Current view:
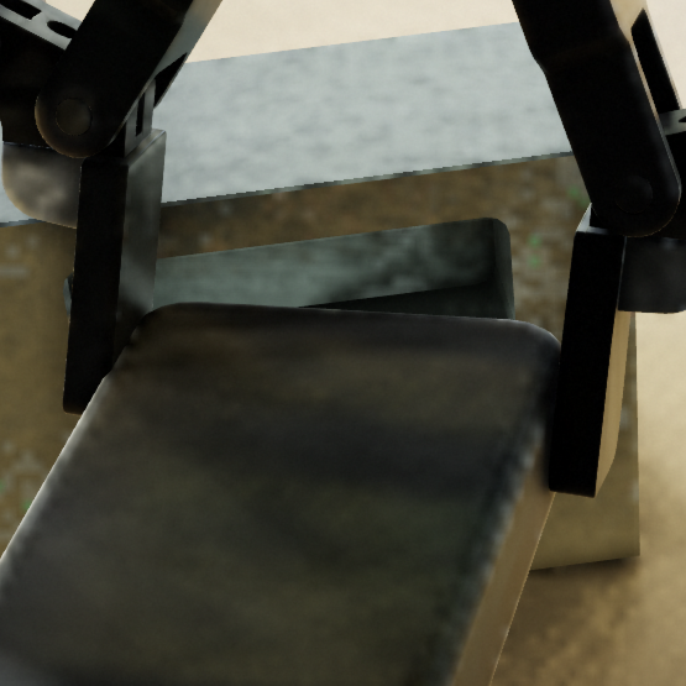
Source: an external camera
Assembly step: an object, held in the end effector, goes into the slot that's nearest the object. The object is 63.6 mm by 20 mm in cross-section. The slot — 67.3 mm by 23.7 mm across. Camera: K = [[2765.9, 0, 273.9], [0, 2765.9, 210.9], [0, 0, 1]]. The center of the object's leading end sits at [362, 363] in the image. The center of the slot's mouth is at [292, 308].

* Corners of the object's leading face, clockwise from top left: [178, 293], [546, 316], [549, 431], [188, 405]
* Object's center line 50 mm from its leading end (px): [279, 551]
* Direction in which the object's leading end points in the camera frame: [0.25, -0.44, 0.86]
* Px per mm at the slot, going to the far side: 5.5
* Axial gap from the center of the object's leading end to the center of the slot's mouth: 15.3 mm
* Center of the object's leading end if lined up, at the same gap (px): [304, 366]
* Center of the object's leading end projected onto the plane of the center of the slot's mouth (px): [349, 306]
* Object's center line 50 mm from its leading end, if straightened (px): [412, 581]
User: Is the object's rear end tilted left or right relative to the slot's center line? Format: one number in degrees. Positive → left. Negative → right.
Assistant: 19
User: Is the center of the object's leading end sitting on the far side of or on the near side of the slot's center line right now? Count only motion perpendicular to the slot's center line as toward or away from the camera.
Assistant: Far side
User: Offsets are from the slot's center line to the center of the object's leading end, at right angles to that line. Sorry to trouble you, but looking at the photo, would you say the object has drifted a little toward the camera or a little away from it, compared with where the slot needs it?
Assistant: away
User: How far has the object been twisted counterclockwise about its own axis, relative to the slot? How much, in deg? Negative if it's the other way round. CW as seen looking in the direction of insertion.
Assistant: -1
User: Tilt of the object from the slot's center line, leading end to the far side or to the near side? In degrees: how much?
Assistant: Far side, 8 degrees
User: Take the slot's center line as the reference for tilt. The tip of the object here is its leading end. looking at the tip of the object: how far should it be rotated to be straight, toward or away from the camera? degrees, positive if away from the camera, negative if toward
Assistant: -8°
